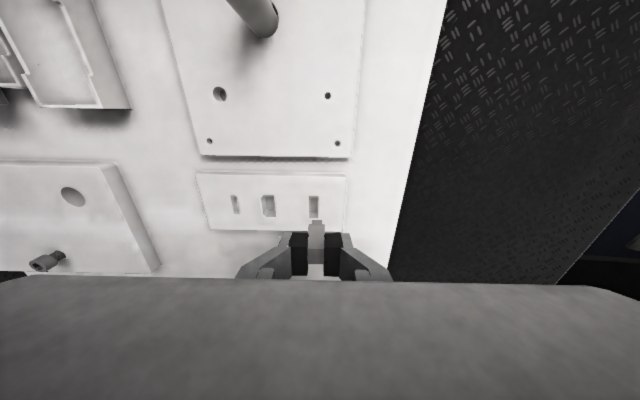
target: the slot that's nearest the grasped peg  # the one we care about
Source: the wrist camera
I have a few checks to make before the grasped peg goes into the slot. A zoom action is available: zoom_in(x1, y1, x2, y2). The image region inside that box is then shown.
zoom_in(270, 180, 390, 300)
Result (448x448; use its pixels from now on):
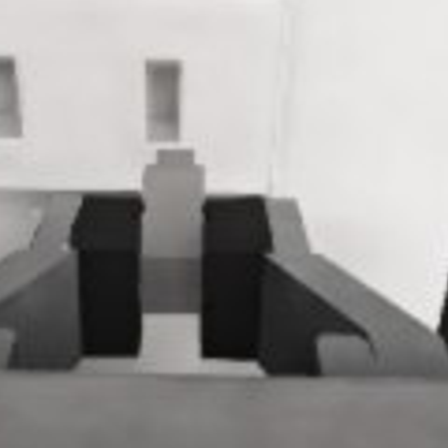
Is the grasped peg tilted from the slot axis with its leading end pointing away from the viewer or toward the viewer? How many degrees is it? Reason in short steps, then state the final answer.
If it were straight, the grasped peg would be seen about 35° from end-on
It's seen about 29° from end-on
Its back end leans 35 - 29 = 6° toward the viewer, so its leading end points away from the viewer
=> 6 degrees away
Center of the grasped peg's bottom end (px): (175, 196)
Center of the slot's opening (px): (162, 102)
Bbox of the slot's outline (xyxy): [144, 59, 181, 143]
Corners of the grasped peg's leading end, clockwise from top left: (156, 149), (194, 149), (193, 241), (157, 241)
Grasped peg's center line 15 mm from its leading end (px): (173, 244)
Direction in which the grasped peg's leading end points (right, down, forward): [0.01, -0.33, 0.94]
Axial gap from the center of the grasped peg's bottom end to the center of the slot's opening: 35.3 mm
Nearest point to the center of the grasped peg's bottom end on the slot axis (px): (154, 195)
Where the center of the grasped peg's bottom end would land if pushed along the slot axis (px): (179, 103)
